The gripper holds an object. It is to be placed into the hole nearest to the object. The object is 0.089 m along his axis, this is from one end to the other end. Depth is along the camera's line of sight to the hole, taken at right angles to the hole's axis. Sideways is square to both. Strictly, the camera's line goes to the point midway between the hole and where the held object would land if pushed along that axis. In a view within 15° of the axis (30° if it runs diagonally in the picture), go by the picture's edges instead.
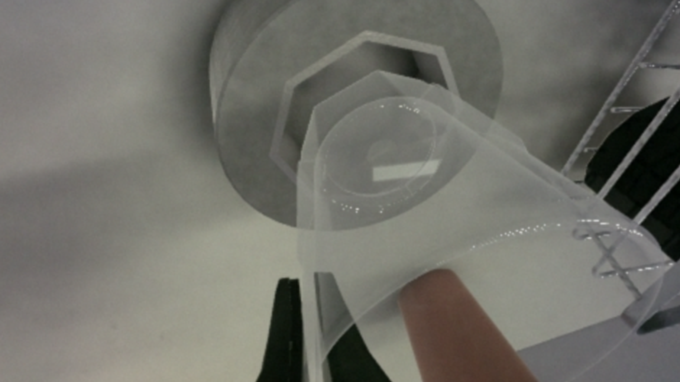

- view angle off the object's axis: 37°
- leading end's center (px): (379, 148)

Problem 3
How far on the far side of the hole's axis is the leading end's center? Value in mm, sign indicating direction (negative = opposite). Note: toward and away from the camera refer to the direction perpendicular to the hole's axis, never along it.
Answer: 1

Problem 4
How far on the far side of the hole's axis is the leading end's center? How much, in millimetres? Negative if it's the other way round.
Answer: 1

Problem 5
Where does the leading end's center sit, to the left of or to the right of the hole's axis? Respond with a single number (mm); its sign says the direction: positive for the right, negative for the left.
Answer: 0
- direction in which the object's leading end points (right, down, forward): [-0.22, -0.59, 0.77]
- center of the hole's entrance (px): (370, 130)
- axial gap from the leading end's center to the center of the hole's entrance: 11 mm
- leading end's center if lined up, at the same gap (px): (379, 146)
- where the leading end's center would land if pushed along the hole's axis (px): (370, 132)

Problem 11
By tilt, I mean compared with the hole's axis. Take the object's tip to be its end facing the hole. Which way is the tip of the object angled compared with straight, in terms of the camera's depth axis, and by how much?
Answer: Away from the camera, 6°

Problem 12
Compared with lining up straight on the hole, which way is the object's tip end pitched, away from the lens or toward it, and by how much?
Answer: Away from the lens, 6°
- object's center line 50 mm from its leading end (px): (425, 236)

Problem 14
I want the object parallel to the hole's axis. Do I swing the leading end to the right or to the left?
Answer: left

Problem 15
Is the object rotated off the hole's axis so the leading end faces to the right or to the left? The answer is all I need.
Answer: right
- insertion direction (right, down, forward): [-0.30, -0.64, 0.71]
